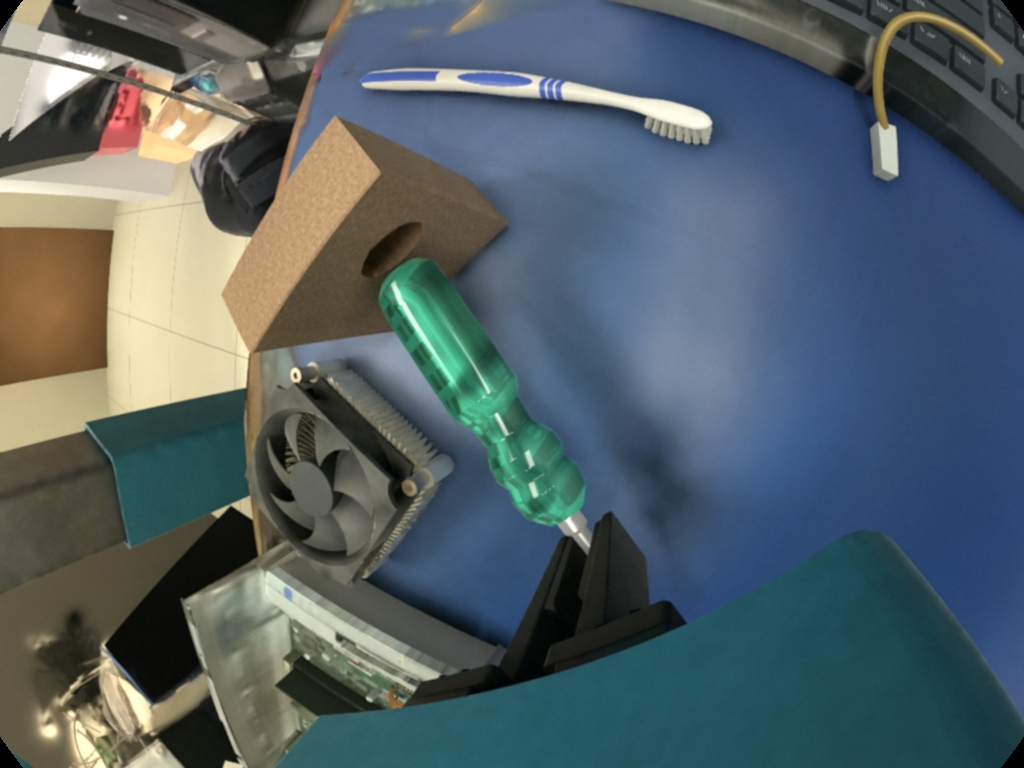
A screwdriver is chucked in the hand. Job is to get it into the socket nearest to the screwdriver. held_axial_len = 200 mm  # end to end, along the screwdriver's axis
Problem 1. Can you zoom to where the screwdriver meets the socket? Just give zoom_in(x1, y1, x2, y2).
zoom_in(310, 180, 640, 510)
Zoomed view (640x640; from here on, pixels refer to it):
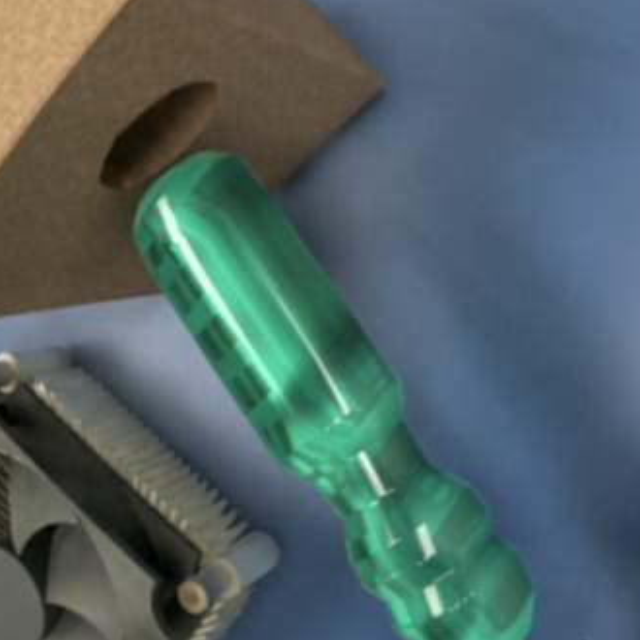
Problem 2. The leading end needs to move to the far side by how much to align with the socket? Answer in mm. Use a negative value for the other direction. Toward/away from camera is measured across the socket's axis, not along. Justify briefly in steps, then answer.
Leading end at (174, 183), socket at (159, 135)
Gap along the axis ≈ 4.7 mm
Pushed straight in, it lands at (160, 164)
Its miss has a component of 23.9 px to the far side
Scale that way ≈ 2.62 px/mm
Offset = 23.9 / 2.62 = 9.1 mm
Answer: -9.1
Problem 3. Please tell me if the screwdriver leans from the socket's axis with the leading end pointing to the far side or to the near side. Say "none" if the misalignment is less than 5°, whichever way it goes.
none
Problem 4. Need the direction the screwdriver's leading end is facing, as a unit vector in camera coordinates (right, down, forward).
[-0.58, -0.81, 0.01]
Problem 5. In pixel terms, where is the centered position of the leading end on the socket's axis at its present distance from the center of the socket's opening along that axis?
(173, 155)
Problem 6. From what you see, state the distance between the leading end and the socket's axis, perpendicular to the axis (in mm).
9.5
